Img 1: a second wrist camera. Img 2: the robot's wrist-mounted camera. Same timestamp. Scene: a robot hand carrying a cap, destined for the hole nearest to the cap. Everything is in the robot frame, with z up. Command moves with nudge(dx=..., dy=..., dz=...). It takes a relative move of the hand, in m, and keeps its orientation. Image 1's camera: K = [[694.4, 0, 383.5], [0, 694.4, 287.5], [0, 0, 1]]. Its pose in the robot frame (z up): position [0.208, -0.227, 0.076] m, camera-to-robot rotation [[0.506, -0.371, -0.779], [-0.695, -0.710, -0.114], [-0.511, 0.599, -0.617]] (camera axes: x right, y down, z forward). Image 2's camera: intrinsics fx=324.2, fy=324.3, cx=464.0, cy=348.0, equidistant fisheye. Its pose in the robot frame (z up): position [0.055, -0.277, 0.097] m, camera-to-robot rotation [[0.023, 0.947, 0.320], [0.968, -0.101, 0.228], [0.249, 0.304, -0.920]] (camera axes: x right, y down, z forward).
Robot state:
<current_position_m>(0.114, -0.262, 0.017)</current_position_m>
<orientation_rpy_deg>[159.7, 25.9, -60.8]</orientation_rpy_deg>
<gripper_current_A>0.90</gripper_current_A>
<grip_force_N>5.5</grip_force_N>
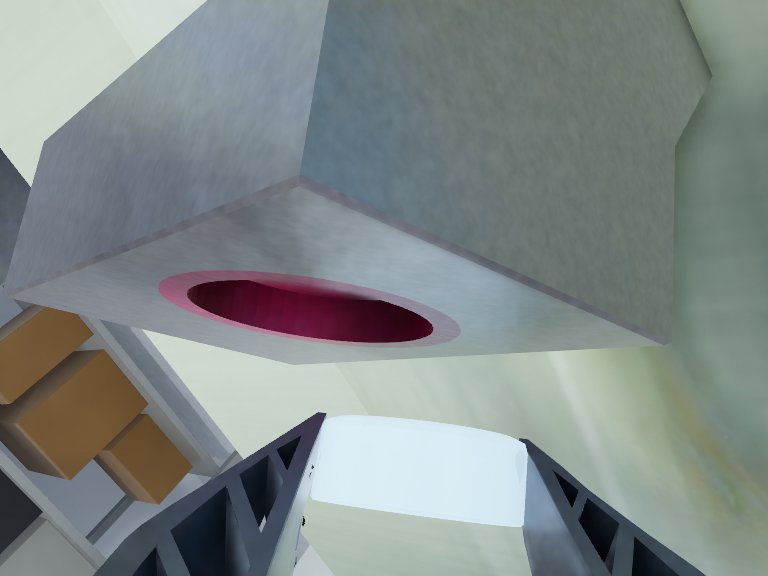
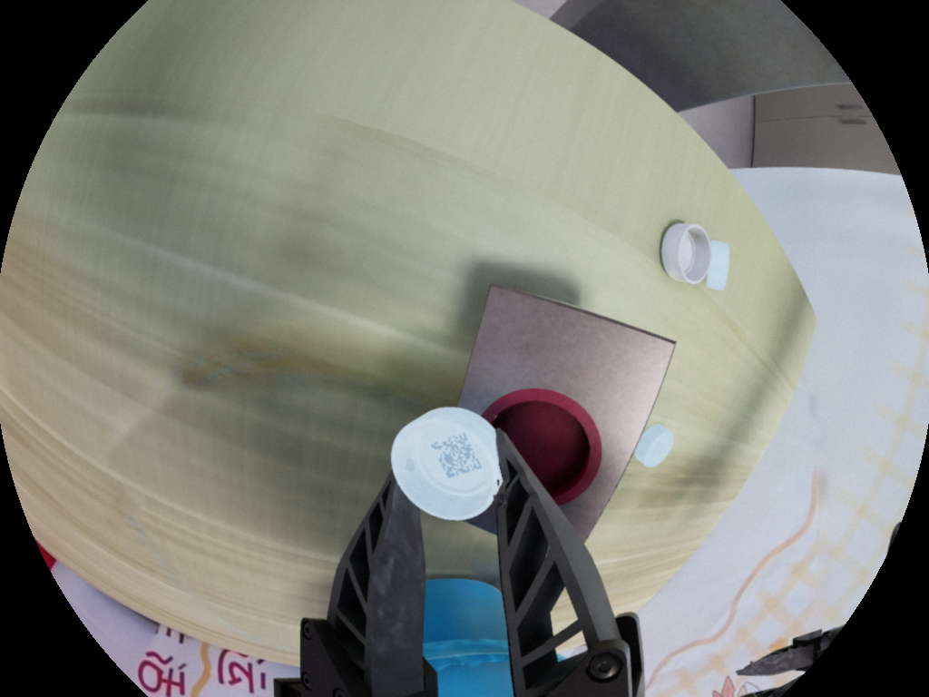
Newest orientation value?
[159.7, 25.9, -60.8]
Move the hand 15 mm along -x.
nudge(dx=-0.015, dy=0.000, dz=0.000)
